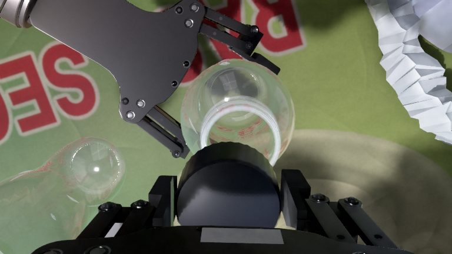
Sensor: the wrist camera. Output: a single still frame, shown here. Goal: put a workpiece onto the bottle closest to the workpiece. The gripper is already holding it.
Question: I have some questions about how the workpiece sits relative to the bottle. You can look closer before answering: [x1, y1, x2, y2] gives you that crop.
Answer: [100, 24, 330, 254]
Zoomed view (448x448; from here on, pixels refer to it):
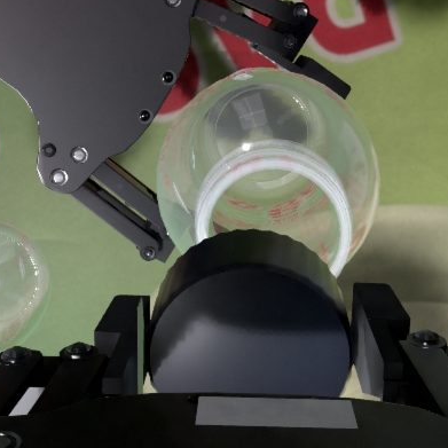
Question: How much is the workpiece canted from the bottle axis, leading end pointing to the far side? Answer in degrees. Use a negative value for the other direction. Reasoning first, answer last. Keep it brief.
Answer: If it were straight, the workpiece would be seen about 19° from end-on
It's seen about 27° from end-on
Its back end leans 27 - 19 = 8° to the far side, so its leading end points to the near side
So: -8
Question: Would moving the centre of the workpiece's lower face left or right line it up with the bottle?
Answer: Right
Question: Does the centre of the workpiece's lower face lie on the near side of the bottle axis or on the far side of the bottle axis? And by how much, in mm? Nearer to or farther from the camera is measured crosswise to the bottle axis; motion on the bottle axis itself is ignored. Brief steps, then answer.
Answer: Leading end at (249, 317), bottle at (274, 235)
Gap along the axis ≈ 4.1 mm
Pushed straight on, it lands at (249, 310)
Its miss has a component of 73.0 px to the far side
Scale that way ≈ 4.48 px/mm
Offset = 73.0 / 4.48 = 16.3 mm
So: Far side, 16.3 mm
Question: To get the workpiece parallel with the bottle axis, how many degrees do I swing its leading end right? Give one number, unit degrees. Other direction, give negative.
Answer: -1
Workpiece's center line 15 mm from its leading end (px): (249, 353)
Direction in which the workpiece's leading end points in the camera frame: [0.01, -0.32, 0.95]
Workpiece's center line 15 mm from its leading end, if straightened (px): (250, 342)
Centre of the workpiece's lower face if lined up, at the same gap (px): (275, 240)
